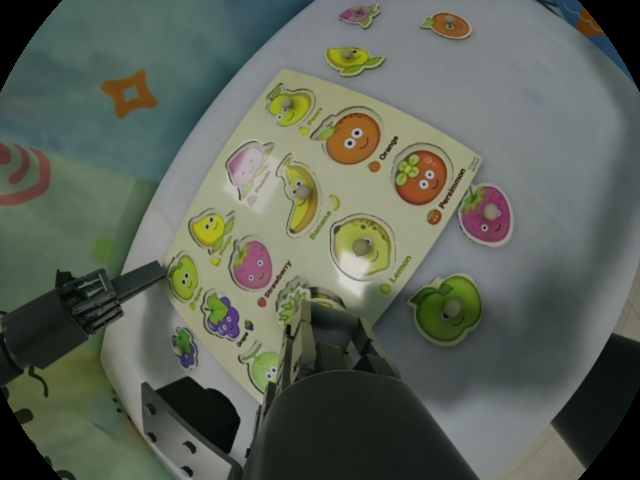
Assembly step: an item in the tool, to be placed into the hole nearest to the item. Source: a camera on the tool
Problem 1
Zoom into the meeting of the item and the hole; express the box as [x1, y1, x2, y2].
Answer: [250, 260, 400, 410]
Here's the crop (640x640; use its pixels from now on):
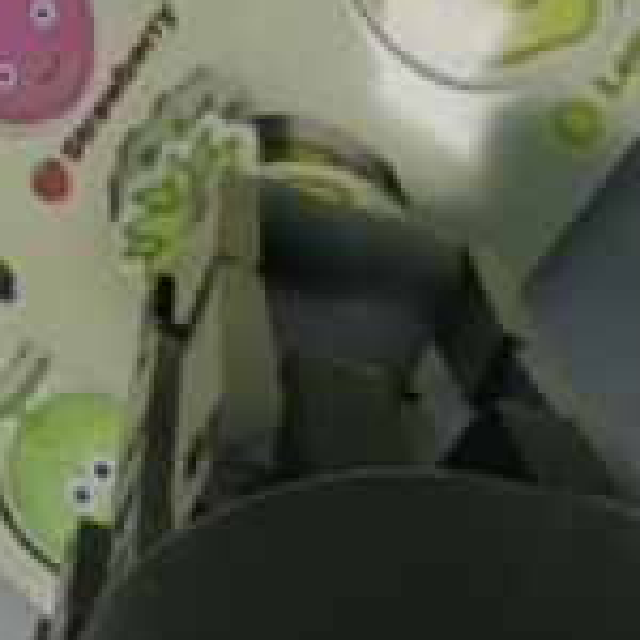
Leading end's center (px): [274, 269]
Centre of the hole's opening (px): [256, 224]
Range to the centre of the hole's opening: 20.0 cm
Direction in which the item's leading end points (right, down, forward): [0.27, 0.06, 0.96]
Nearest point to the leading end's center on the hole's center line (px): [246, 230]
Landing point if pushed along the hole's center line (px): [284, 263]
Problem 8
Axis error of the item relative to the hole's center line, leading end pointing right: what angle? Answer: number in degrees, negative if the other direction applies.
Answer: -3
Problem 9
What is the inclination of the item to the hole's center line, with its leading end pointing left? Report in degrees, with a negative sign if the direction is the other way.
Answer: 3
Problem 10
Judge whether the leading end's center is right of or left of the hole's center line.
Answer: Right
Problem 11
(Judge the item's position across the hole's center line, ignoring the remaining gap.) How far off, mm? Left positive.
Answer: -5.5 mm
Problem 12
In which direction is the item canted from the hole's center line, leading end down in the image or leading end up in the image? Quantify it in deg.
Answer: Up, 1°
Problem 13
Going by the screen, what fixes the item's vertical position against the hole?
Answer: Bring it higher
